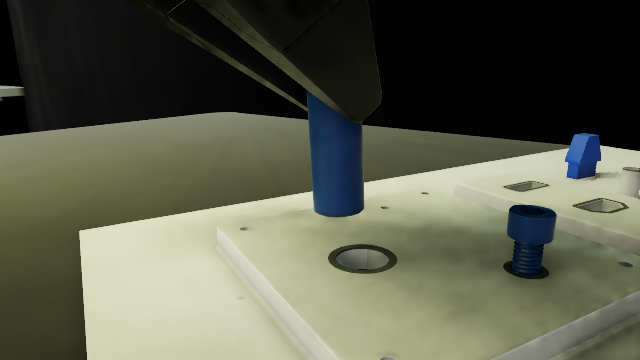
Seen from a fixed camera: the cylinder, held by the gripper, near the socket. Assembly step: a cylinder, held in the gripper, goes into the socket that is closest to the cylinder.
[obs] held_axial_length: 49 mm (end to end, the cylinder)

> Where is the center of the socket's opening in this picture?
(362, 257)
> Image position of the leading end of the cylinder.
(339, 209)
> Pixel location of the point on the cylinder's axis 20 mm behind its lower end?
(336, 147)
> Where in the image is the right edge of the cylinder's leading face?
(364, 208)
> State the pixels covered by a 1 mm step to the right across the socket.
3.1
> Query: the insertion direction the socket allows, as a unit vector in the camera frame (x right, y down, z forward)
[0.02, 0.97, 0.26]
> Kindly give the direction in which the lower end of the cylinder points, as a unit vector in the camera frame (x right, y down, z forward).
[0.05, 0.96, 0.27]
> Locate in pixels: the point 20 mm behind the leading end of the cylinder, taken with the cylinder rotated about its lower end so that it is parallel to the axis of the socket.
(338, 147)
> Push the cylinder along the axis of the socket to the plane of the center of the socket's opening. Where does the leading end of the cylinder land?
(339, 256)
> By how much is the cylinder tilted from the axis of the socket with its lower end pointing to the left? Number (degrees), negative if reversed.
-2
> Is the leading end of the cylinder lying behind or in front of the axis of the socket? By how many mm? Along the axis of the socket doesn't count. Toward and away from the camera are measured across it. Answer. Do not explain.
behind, 1 mm
